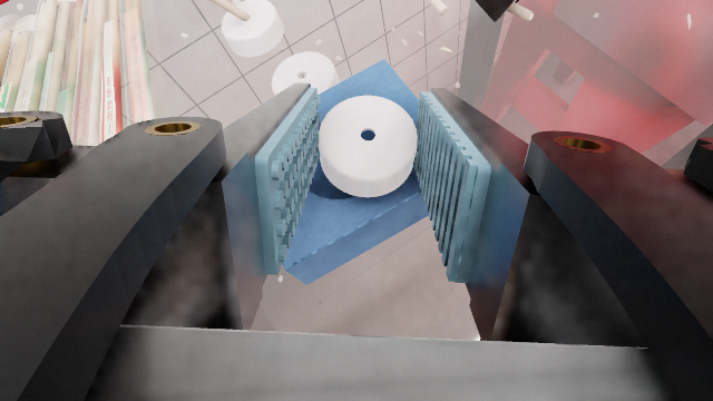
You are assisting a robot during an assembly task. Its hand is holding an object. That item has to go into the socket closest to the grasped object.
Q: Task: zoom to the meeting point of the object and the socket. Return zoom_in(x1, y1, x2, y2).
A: zoom_in(190, 50, 470, 330)
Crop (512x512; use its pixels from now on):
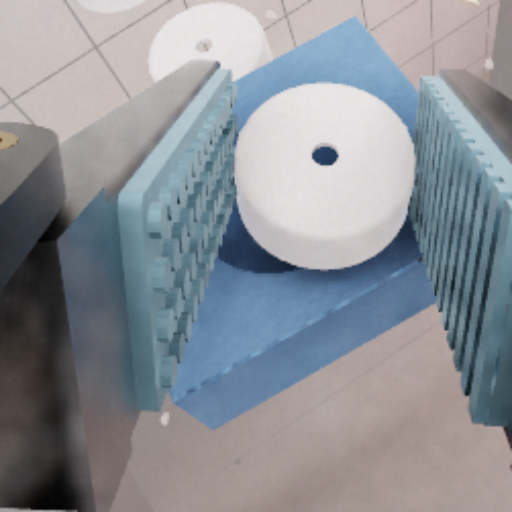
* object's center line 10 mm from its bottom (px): (324, 159)
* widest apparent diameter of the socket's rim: 182 px
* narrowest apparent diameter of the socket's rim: 152 px
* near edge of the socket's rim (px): (302, 267)
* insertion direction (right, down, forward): [0.17, 0.41, 0.90]
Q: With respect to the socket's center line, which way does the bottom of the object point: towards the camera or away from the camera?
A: away
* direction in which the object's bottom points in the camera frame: [0.00, 0.38, 0.93]
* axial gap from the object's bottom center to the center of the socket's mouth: 7.9 mm
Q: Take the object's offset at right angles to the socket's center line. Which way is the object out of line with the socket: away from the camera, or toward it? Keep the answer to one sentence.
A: It is out of line toward the camera.
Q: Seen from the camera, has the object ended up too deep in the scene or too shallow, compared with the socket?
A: Too shallow
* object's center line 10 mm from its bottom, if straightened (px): (314, 157)
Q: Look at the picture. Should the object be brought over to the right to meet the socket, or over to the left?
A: left
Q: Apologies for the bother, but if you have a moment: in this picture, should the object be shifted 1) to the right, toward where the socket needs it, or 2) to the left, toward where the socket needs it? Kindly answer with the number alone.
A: 2
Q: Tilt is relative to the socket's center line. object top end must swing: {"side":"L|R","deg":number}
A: {"side":"L","deg":9}
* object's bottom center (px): (323, 189)
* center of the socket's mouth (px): (277, 190)
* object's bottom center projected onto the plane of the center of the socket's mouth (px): (329, 211)
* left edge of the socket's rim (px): (191, 220)
